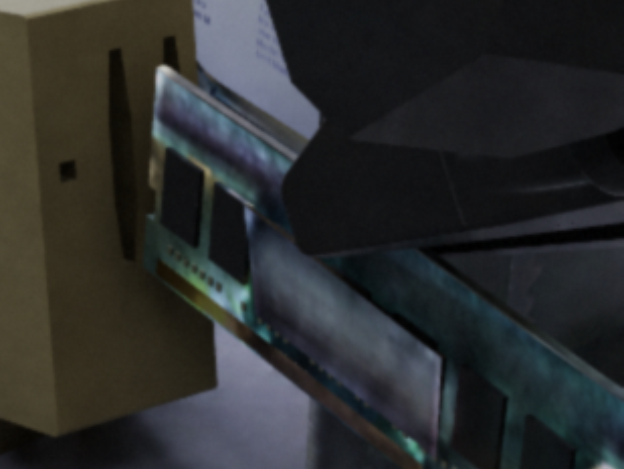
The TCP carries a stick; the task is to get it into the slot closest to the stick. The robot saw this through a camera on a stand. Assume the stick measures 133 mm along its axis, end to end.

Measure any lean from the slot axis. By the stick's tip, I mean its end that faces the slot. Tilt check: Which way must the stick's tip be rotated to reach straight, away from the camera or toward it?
The tip must be rotated 3.4° toward the camera.

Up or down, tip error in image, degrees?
Up 14.7°

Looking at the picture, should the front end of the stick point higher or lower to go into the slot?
lower

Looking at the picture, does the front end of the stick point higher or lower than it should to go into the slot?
higher
